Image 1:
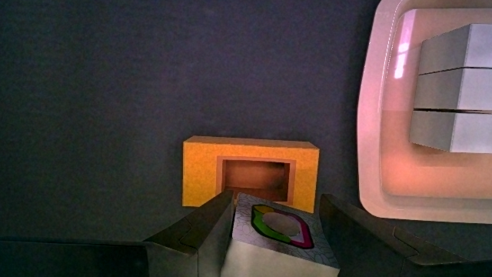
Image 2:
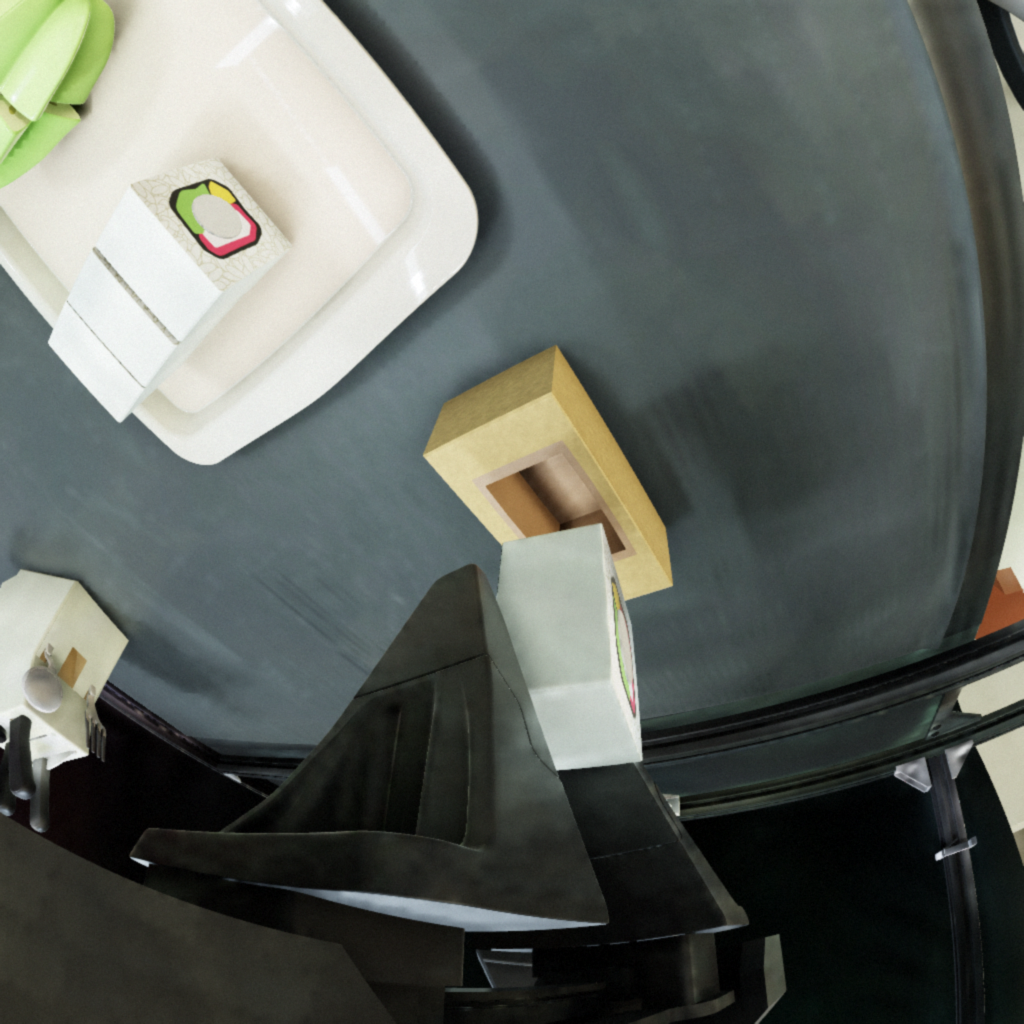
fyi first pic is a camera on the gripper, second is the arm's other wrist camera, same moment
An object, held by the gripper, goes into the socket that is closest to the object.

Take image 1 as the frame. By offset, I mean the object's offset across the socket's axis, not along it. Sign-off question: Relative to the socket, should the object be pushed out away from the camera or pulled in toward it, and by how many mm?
In toward the camera, 10 mm

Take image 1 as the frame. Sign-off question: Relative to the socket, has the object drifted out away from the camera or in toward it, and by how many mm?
Out away from the camera, 10 mm

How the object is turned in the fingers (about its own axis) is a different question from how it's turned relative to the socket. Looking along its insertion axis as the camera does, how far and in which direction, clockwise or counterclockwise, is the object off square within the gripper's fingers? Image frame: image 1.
It's 15° clockwise off square in the fingers.

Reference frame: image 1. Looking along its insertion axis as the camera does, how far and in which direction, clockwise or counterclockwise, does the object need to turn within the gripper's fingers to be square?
It needs to turn 15° counterclockwise in the fingers.

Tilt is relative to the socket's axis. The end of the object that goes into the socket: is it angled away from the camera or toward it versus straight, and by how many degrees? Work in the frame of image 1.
Toward the camera, 3°

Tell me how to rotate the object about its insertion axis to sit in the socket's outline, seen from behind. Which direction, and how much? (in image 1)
Counterclockwise, 14 degrees

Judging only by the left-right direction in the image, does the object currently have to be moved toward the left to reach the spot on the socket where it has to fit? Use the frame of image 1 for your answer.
Yes
